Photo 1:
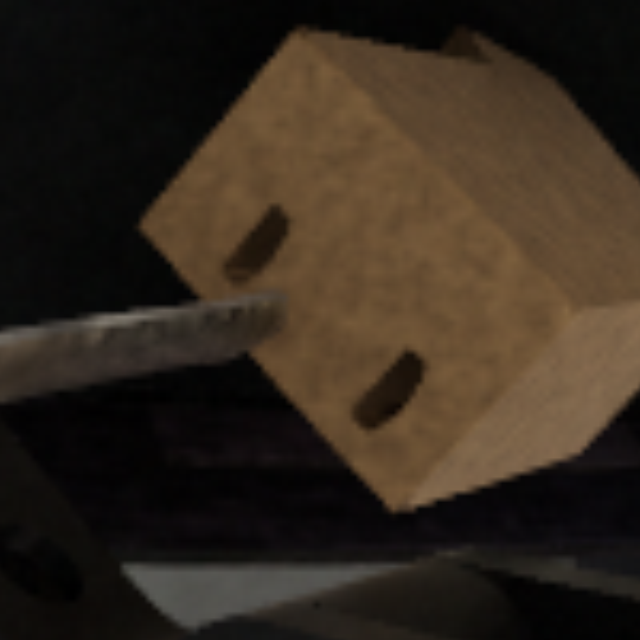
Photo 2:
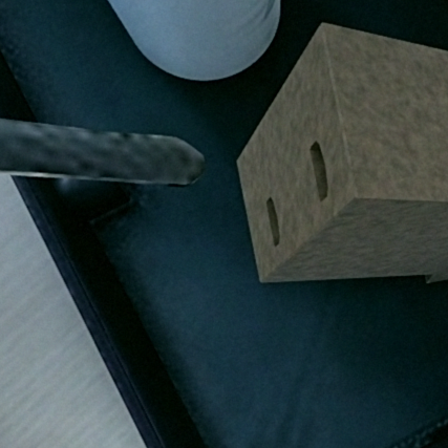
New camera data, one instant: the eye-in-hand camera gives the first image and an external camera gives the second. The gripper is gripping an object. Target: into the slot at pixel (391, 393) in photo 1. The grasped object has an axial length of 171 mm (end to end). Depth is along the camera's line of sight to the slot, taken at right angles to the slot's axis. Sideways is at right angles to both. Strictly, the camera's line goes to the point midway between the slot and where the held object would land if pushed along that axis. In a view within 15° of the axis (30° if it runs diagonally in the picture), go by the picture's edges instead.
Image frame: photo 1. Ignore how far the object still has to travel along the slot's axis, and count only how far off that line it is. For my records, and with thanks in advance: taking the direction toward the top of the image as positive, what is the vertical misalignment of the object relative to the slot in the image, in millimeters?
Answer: +10 mm
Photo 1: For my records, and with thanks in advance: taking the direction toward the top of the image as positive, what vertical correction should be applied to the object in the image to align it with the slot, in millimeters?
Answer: -10 mm
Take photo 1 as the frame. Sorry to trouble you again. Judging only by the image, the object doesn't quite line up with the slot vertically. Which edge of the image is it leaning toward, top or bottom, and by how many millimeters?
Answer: Top, 10 mm
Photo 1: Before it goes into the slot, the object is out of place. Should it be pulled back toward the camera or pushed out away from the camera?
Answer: Pulled back
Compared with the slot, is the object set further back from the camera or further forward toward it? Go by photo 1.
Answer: Further back
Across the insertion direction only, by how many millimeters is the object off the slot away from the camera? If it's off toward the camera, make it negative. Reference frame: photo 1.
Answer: +2 mm
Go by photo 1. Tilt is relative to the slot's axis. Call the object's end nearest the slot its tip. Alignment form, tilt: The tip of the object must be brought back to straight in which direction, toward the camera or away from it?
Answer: The tip must be brought back 2° toward the camera.
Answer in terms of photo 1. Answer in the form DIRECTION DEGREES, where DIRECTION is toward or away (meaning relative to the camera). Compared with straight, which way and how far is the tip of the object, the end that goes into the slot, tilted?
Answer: away 2
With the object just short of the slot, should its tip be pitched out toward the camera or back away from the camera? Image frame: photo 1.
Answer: Out toward the camera
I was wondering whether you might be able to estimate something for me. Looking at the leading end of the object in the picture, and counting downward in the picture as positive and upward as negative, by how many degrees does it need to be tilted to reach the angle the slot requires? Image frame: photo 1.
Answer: +3°
